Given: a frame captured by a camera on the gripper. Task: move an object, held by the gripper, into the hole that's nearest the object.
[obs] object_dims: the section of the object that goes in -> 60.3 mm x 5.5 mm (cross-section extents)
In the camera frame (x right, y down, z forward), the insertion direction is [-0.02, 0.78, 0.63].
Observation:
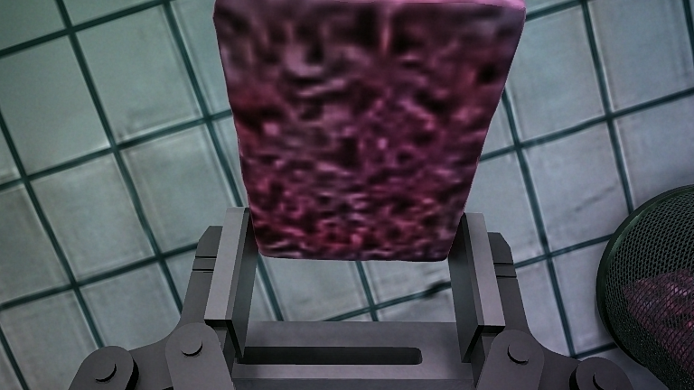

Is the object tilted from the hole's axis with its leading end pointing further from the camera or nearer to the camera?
further

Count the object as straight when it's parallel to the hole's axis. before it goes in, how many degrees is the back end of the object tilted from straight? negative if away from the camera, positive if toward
+11°

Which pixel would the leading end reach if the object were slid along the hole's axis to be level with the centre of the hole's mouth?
(351, 315)

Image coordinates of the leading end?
(354, 256)

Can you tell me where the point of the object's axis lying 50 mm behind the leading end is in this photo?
(360, 144)

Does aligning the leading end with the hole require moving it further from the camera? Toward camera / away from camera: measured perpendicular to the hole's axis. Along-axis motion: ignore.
no

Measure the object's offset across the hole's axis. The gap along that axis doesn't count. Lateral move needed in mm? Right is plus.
-7.6 mm

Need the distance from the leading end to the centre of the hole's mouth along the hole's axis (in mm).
29.5 mm

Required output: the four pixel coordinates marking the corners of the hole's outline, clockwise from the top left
(235, 346), (420, 347), (423, 365), (232, 364)

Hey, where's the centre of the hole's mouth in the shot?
(328, 355)

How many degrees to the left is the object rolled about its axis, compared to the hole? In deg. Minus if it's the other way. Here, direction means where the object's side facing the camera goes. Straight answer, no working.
1

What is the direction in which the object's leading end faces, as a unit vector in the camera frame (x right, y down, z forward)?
[-0.02, 0.64, 0.77]

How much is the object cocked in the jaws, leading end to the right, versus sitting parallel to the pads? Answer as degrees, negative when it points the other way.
0

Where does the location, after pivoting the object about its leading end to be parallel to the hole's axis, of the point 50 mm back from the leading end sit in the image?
(360, 120)

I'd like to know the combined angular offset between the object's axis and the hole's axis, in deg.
11 degrees
